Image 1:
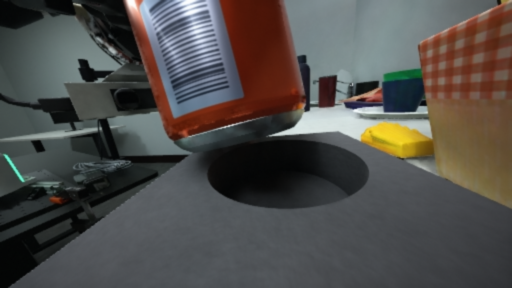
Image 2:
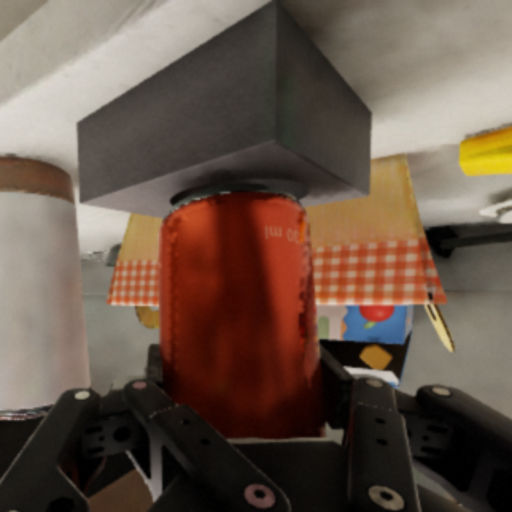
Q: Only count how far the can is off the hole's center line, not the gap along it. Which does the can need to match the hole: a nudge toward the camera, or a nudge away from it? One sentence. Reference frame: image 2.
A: It needs a nudge away from the camera.

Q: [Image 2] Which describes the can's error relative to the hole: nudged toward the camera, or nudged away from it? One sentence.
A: It's nudged toward the camera.

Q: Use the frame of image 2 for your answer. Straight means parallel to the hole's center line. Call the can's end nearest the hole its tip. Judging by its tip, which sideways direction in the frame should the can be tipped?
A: Right

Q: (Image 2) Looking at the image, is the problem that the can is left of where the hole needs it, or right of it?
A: It's left of it.

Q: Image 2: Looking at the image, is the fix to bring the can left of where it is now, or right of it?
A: The fix is to bring it right.

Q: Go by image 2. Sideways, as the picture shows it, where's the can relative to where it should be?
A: Too far left

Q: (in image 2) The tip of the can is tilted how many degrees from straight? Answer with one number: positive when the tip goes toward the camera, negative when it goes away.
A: -13°

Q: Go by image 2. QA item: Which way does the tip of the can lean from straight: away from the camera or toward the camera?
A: The tip leans 13° away from the camera.

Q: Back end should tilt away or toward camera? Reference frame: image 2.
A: away
